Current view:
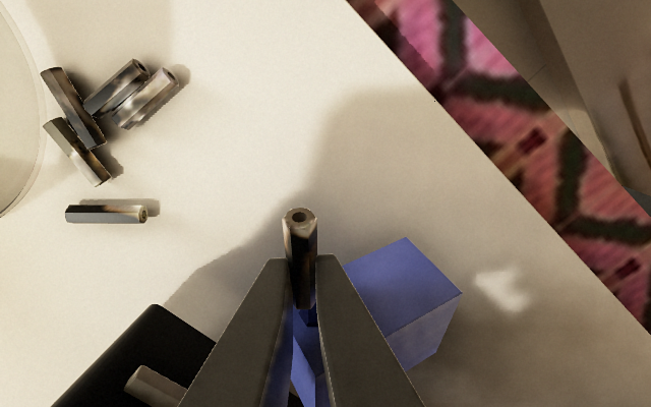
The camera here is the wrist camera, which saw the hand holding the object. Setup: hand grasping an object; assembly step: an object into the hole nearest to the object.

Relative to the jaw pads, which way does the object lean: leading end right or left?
Left

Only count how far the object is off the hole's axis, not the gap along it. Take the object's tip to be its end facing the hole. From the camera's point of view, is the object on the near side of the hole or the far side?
The far side.
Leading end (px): (304, 299)
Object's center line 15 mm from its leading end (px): (301, 256)
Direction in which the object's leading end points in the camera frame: [-0.01, 0.75, 0.66]
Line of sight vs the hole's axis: 31.7°
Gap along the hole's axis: 2.7 mm
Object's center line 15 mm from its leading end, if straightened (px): (302, 257)
